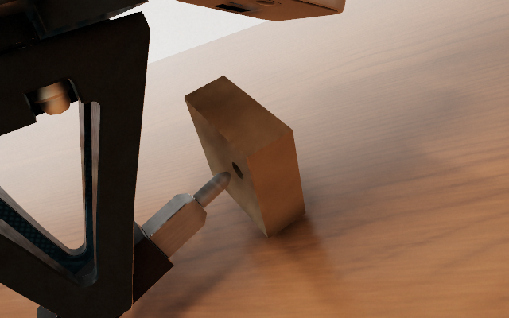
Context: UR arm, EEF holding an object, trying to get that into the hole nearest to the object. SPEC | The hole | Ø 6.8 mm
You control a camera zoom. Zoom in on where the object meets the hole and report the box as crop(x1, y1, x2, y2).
crop(170, 130, 300, 260)
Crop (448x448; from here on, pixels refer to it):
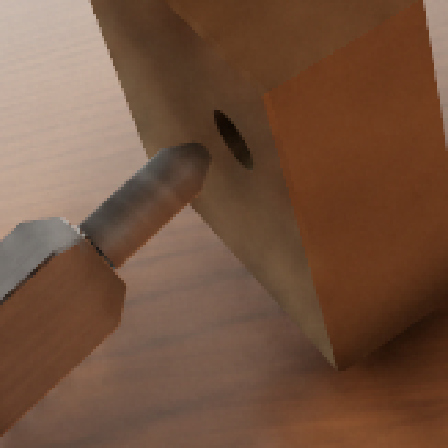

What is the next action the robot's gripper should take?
Tilt the object's rear end 11° toward the top of the picture and 4° toward the viewer, pivoting on its leading end. Move the object 0.7 mm toward the bottom of the picture and 1.4 mm away from the viewer. Then guide it straight in.
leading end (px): (204, 148)
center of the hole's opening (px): (233, 140)
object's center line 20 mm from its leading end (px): (45, 295)
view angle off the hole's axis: 76°
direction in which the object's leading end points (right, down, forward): [0.72, -0.66, 0.21]
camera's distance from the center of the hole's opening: 14.5 cm
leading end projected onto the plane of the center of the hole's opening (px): (232, 132)
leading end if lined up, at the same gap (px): (206, 157)
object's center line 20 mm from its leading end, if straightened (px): (20, 261)
